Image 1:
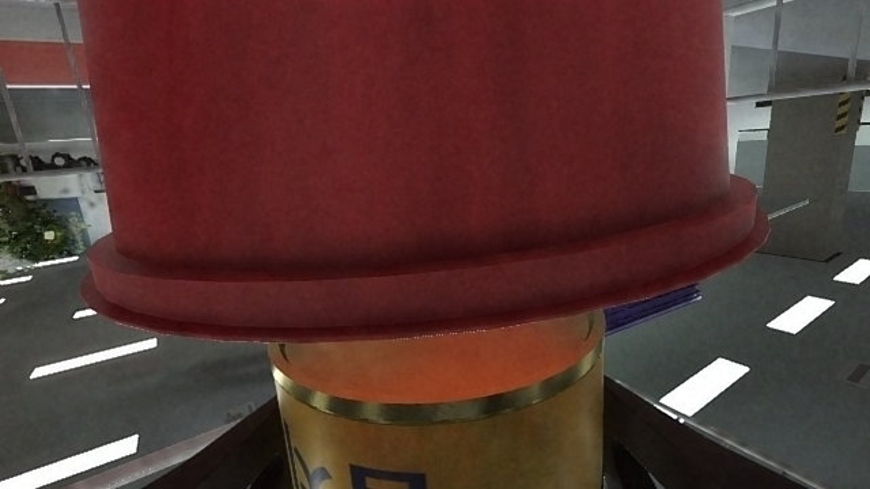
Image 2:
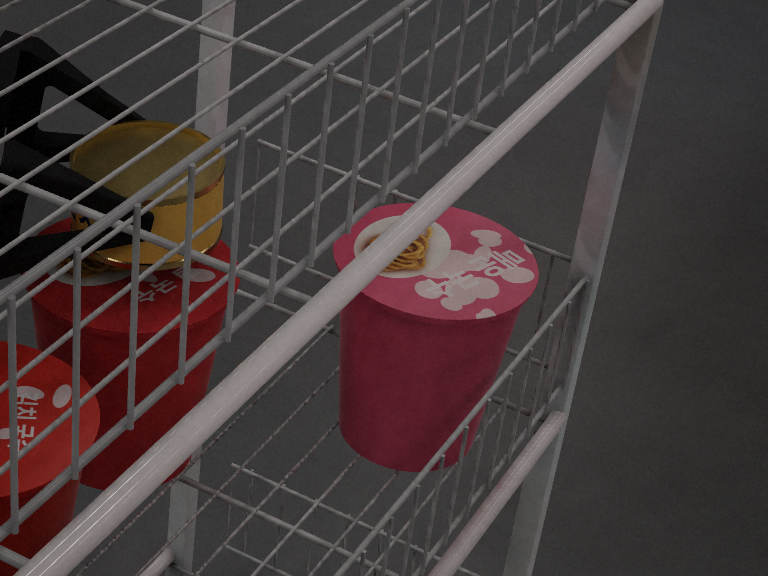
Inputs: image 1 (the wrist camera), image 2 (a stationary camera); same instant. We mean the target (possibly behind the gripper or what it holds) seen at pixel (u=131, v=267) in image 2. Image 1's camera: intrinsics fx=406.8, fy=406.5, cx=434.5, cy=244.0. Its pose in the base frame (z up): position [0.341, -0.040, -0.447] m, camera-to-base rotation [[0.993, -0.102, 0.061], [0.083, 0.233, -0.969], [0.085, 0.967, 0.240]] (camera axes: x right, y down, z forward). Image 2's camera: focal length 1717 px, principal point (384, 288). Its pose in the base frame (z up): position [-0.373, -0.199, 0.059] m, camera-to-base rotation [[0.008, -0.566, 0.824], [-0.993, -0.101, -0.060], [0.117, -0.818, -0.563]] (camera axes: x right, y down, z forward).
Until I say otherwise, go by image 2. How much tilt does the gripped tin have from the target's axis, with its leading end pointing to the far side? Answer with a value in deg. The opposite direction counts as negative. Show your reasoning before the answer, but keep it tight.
If it were straight, the gripped tin would be seen about 57° from end-on
It's seen about 57° from end-on
Its rear end leans 57 - 57 = 0°
Final answer: 0

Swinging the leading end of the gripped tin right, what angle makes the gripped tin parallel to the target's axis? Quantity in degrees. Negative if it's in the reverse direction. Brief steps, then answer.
Leading end at (146, 227)
30 mm back along its center line: (147, 176)
If it were straight, that would be at (149, 176)
The difference has a component of 1.7 px left
At about 2.08 px/mm, that's 1.7 / 2.08 = 0.8 mm
Its rear end leans asin(0.8 / 30) = 2° that way, so its leading end points right
Final answer: -2

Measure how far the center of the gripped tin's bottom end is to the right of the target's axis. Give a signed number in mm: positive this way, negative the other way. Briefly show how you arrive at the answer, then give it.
Leading end at (146, 227), target at (131, 267)
Gap along the axis ≈ 24.1 mm
Pushed straight on, it lands at (145, 267)
Its miss has a component of 13.8 px right
Scale that way ≈ 2.01 px/mm
Offset = 13.8 / 2.01 = 6.9 mm
Final answer: 6.9
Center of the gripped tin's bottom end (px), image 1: (435, 309)
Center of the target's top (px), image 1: (425, 214)
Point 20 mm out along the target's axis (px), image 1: (434, 304)
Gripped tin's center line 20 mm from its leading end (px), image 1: (441, 385)
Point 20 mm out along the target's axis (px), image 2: (132, 233)
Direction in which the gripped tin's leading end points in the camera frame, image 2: [-0.09, 0.81, 0.57]
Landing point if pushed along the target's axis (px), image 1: (426, 208)

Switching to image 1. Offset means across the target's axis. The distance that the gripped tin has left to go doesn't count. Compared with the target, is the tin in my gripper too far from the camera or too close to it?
It's too far from the camera.

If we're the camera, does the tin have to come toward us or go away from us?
toward us

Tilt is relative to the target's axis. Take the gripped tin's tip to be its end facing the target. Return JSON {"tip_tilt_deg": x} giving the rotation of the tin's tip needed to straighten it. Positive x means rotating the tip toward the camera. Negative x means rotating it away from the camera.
{"tip_tilt_deg": 2}

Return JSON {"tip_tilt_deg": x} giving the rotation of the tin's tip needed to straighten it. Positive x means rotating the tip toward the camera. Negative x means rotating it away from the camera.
{"tip_tilt_deg": 2}
